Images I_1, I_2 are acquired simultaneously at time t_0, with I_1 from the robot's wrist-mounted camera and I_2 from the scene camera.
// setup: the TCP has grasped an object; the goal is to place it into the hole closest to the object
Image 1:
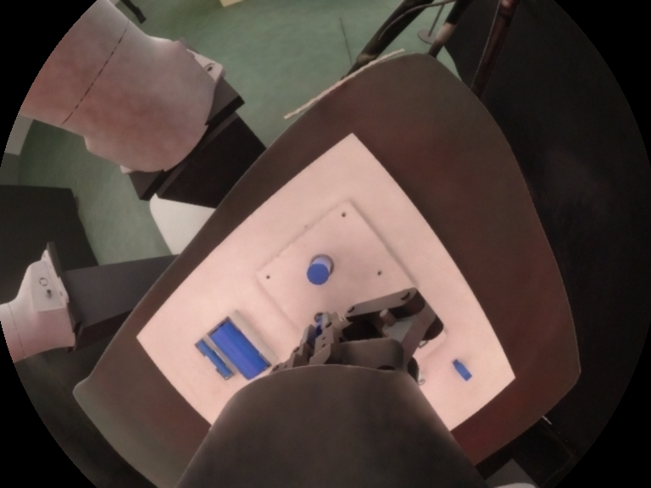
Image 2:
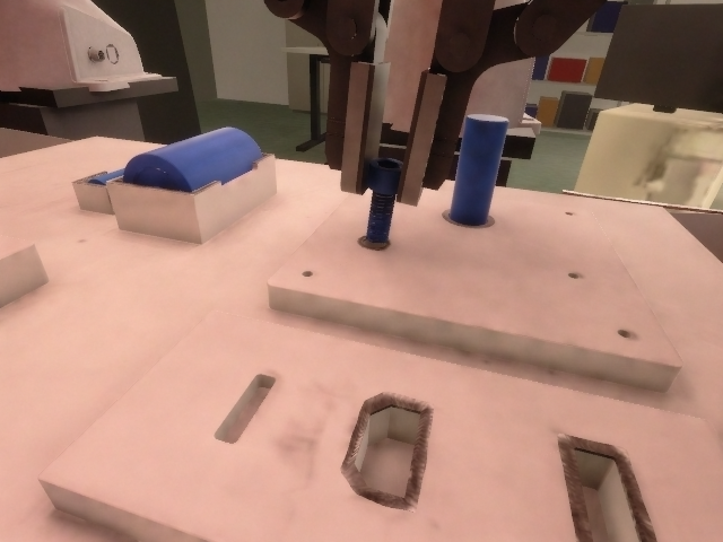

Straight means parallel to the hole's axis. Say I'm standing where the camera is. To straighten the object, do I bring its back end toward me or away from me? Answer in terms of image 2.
Away
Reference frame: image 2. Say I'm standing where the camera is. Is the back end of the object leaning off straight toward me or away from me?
Toward
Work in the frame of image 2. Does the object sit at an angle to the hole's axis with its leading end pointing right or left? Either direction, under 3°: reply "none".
Left
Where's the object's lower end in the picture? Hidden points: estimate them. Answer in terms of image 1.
(321, 318)
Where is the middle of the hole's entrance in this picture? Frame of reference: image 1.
(321, 318)
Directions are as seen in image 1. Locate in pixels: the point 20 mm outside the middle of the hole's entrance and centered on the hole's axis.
(319, 326)
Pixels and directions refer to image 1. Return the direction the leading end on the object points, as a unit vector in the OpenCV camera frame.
[-0.06, -0.04, 1.00]
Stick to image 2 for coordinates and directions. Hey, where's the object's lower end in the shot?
(376, 238)
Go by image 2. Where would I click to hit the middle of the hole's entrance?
(374, 242)
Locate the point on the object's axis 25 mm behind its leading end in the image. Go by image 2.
(387, 173)
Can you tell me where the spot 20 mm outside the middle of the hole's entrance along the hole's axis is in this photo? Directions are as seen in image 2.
(378, 189)
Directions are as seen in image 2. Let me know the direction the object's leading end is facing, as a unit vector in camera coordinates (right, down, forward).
[-0.11, 0.81, 0.58]
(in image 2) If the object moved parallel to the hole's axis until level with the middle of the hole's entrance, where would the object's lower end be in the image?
(376, 243)
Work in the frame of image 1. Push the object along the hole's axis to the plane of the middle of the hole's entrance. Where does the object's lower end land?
(322, 318)
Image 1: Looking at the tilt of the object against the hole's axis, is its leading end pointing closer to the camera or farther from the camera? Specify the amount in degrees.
Farther, 1°
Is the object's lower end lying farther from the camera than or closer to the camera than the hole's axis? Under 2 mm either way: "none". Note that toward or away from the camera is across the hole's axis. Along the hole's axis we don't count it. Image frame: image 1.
none
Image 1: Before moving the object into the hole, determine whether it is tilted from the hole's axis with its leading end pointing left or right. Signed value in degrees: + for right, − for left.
-6
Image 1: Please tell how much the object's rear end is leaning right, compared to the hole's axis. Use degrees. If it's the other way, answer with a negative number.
6
